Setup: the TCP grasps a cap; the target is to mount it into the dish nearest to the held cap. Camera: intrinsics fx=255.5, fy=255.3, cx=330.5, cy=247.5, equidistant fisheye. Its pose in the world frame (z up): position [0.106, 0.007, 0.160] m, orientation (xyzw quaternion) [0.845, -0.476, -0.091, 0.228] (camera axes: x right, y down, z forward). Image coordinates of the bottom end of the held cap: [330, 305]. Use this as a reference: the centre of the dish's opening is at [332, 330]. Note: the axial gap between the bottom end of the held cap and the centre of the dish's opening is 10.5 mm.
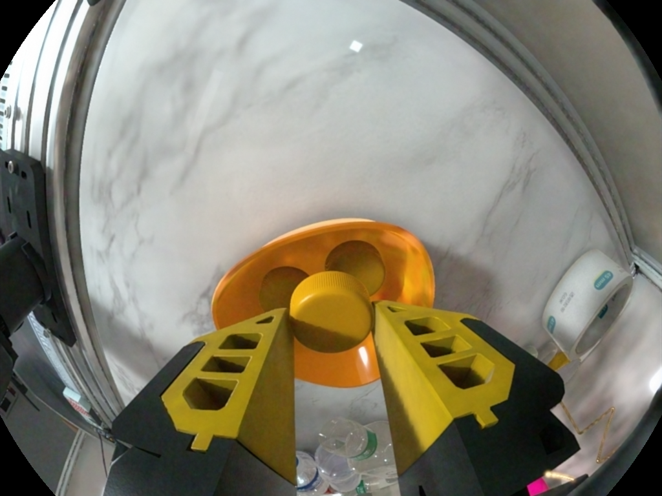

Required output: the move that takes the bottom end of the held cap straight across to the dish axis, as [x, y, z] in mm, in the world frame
[-20.3, -14.6, 0.0]
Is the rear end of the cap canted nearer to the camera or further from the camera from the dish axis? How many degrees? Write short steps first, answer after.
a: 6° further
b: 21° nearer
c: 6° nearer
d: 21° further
Leading end at [330, 305]
10 mm back along its center line: [332, 322]
If it were straight, that would be at [332, 324]
The difference has a component of 2.1 px nearer to the camera
At about 1.99 px/mm, that's 2.1 / 1.99 = 1.1 mm
Its rear end leans asin(1.1 / 10) = 6° that way, so its leading end points further from the camera
Final answer: c
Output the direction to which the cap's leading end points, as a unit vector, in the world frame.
[-0.09, -0.06, -0.99]
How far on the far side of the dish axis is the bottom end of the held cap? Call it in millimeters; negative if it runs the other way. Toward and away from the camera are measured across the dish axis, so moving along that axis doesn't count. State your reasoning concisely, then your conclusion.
Leading end at [330, 305], dish at [332, 330]
Gap along the axis ≈ 10.5 mm
Pushed straight in, it lands at [329, 289]
Its miss has a component of 41.2 px nearer to the camera
Scale that way ≈ 1.65 px/mm
Offset = 41.2 / 1.65 = 25.0 mm
Final answer: -25.0
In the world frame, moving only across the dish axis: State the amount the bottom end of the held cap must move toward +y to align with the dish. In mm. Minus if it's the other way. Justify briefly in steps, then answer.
Move to the right ≈ -0.1 mm, along [0.59, -0.81, 0.00]
Move further from the camera ≈ 25.0 mm, along [-0.81, -0.59, 0.00]
y: -0.1 × -0.81 + 25.0 × -0.59 = -14.7 mm
Final answer: -14.7
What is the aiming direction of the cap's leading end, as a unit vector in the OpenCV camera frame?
[-0.06, -0.38, 0.92]
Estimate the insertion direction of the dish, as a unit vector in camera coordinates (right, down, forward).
[-0.06, -0.47, 0.88]
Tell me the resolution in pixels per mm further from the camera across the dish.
1.4
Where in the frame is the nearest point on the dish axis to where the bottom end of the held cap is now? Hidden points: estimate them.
[334, 347]
